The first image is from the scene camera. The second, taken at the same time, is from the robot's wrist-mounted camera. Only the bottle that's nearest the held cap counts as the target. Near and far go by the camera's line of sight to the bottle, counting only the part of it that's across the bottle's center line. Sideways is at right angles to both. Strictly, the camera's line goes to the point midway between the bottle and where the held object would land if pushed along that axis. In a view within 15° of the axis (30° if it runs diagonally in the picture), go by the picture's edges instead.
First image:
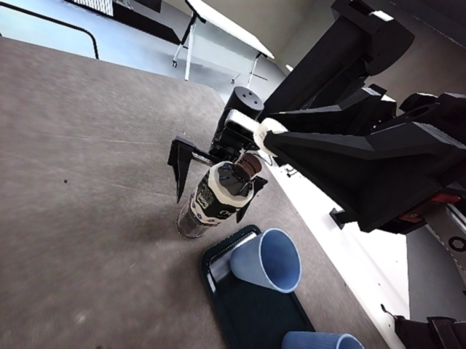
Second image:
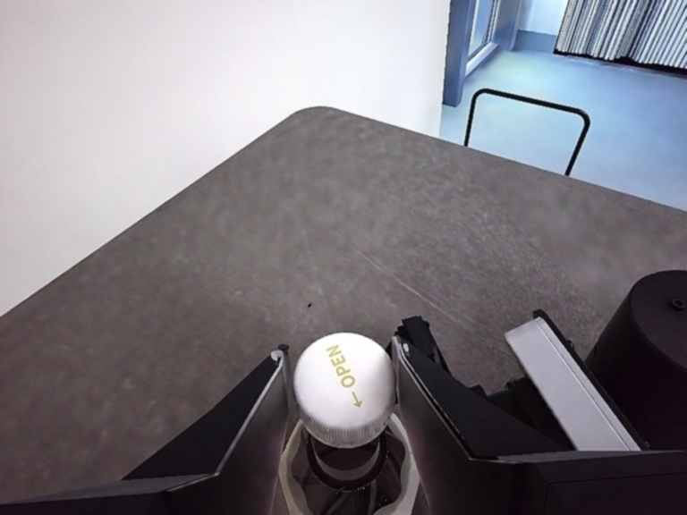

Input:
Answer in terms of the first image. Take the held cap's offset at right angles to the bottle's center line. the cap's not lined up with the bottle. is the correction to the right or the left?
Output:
to the right
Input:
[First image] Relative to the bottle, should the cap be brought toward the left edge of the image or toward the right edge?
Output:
It should be brought toward the right edge.
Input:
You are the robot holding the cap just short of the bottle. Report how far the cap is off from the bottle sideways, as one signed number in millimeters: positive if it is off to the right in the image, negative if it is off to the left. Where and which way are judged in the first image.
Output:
-2.3 mm
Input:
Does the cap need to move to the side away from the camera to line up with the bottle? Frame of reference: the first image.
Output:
No
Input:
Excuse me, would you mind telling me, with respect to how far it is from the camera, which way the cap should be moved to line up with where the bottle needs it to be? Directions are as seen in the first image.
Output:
Nearer the camera
